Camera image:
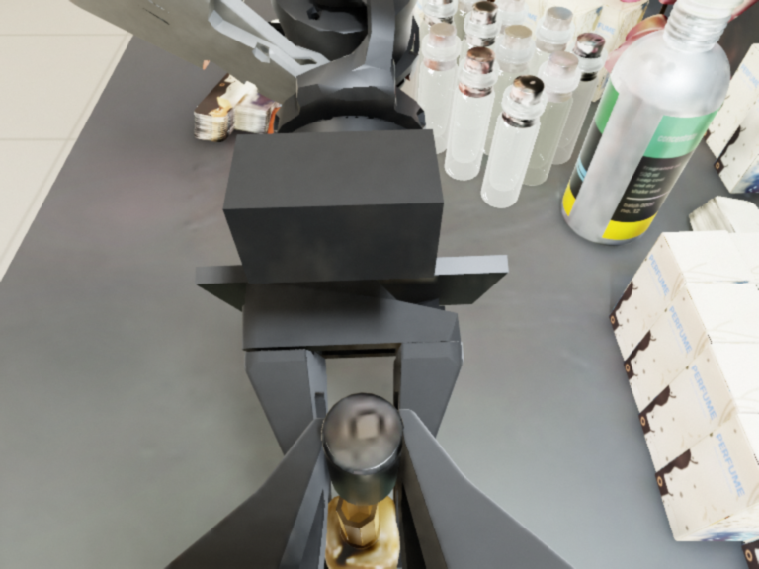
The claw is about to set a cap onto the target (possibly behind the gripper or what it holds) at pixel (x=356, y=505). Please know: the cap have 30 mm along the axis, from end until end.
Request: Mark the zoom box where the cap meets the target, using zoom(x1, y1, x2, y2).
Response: zoom(260, 370, 440, 550)
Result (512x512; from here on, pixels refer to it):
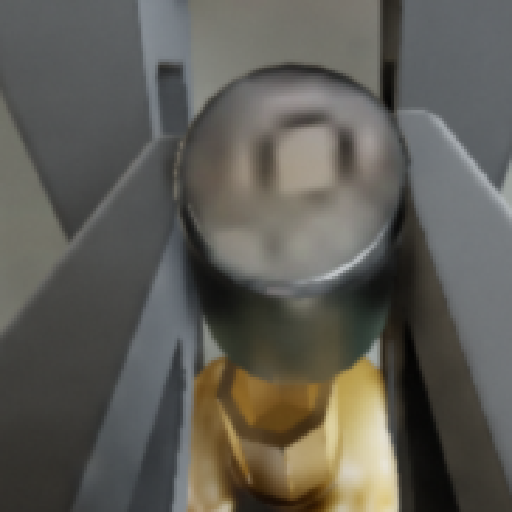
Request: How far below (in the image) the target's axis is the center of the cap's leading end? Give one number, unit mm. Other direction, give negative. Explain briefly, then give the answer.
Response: Bottom at [296, 286], target at [275, 385]
Gap along the axis ≈ 33.3 mm
Pushed straight on, it lands at [304, 390]
Its miss has a component of 5.2 px down in the image
Scale that way ≈ 10.56 px/mm
Offset = 5.2 / 10.56 = 0.5 mm
Final answer: 0.5
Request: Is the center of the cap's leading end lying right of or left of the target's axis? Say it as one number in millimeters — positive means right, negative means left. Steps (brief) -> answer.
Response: Bottom at [296, 286], target at [275, 385]
Gap along the axis ≈ 33.3 mm
Pushed straight on, it lands at [304, 390]
Its miss has a component of 28.9 px right
Scale that way ≈ 10.01 px/mm
Offset = 28.9 / 10.01 = 2.9 mm
Final answer: 2.9
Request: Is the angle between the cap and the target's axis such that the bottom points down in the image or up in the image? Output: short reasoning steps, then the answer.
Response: Bottom at [296, 286]
20 mm back along its center line: [294, 214]
If it were straight, that would be at [289, 198]
The difference has a component of 15.9 px down in the image
At about 13.84 px/mm, that's 15.9 / 13.84 = 1.1 mm
Its top leans asin(1.1 / 20) = 3° that way, so its bottom points up in the image
Final answer: Up
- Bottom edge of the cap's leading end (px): [294, 389]
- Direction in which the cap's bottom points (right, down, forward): [-0.02, 0.55, 0.83]
